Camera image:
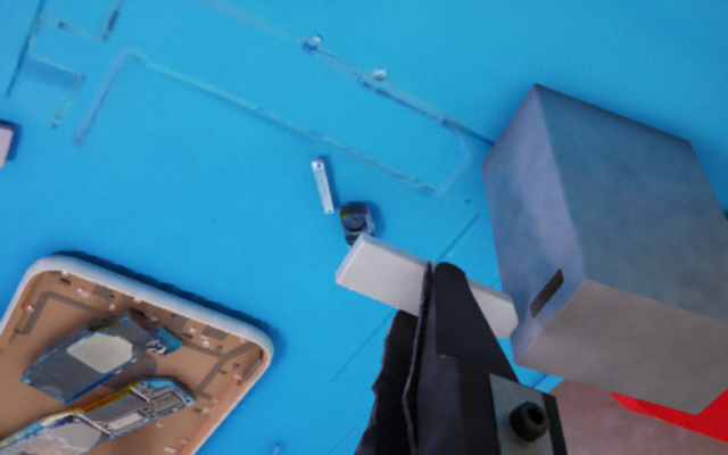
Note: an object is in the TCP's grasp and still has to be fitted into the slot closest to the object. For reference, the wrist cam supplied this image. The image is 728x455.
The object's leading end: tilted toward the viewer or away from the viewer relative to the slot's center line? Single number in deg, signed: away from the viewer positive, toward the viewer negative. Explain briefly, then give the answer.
If it were straight, the object would be seen about 64° from end-on
It's seen about 59° from end-on
Its rear end leans 64 - 59 = 5° toward the viewer, so its leading end points away from the viewer
Answer: 5
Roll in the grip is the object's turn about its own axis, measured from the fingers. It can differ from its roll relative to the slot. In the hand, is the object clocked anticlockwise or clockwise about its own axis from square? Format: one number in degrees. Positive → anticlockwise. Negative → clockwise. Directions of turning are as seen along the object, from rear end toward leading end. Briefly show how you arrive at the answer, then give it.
Across its leading end, its midline runs from (504,336) to (521,314)
Square in the fingers, that would run from (503,334) to (522,316)
So it's rolled about 12° anticlockwise
Answer: 12
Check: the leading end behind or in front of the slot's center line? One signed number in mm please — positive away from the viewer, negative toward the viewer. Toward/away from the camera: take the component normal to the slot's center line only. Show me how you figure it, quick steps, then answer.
Leading end at (513,325), slot at (546,293)
Gap along the axis ≈ 1.5 mm
Pushed straight in, it lands at (519,327)
Its miss has a component of 16.6 px away from the viewer
Scale that way ≈ 2.38 px/mm
Offset = 16.6 / 2.38 = 7.0 mm
Answer: 7.0
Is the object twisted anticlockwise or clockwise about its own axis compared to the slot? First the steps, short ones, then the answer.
Across its leading end, its midline runs from (504,336) to (521,314)
Matched to the slot, that would run from (503,334) to (522,316)
So it's rolled about 12° anticlockwise
Answer: anticlockwise
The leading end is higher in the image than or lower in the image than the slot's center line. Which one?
lower
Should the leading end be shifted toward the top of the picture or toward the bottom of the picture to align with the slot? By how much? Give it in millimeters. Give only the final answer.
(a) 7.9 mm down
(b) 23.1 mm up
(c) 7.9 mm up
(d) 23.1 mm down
c
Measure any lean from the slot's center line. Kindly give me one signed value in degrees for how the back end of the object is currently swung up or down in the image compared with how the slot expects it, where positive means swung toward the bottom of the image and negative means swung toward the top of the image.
-6°
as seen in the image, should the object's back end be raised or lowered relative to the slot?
it should be lowered.
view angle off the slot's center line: 62°
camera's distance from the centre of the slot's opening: 17.2 cm
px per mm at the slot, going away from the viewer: 2.5
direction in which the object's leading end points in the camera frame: [0.87, 0.37, 0.33]
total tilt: 7°
